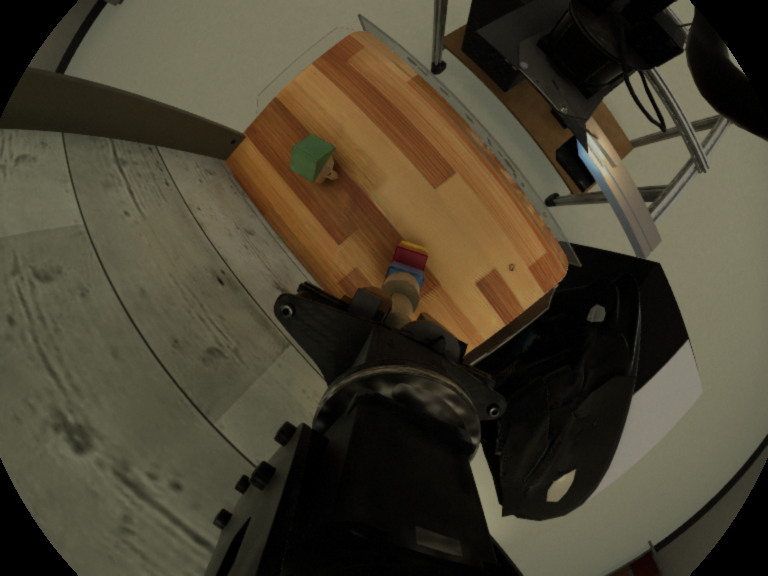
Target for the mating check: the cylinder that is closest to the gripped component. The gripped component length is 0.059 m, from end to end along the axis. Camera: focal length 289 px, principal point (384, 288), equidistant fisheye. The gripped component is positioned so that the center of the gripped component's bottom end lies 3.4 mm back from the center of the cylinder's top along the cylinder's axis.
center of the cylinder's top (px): (398, 299)
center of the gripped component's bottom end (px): (395, 310)
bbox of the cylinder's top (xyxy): [377, 278, 419, 319]
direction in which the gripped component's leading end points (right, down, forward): [0.04, -0.14, 0.99]
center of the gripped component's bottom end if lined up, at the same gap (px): (398, 300)
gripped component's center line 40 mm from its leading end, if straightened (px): (389, 331)
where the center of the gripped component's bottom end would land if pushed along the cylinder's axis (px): (395, 308)
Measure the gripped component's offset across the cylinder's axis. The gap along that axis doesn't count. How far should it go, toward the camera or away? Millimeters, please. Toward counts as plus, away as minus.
+7.1 mm
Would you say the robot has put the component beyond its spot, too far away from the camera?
Yes
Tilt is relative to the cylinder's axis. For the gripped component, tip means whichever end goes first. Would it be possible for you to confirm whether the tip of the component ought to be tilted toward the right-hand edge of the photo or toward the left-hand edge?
It ought to be tilted toward the right-hand edge.
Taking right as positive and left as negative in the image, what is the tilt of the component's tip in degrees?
-3.4°
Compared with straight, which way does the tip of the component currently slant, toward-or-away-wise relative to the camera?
Away from the camera
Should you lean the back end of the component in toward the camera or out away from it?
away
